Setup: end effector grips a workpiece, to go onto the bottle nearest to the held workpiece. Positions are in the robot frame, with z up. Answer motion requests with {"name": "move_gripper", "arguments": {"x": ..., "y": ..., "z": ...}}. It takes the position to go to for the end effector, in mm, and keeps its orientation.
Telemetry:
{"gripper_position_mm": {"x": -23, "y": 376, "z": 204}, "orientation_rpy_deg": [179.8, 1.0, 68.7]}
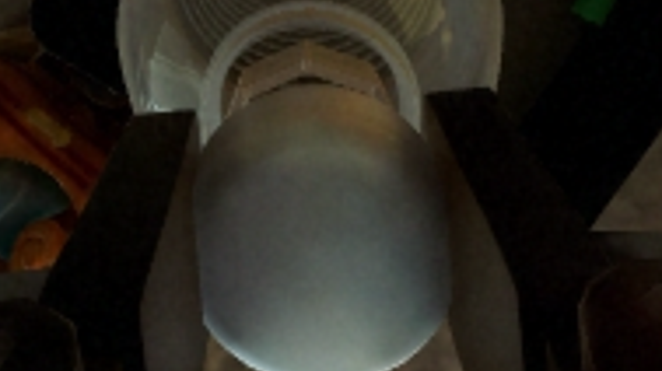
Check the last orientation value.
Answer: [179.8, 1.0, 68.7]
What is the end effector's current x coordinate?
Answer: -23 mm
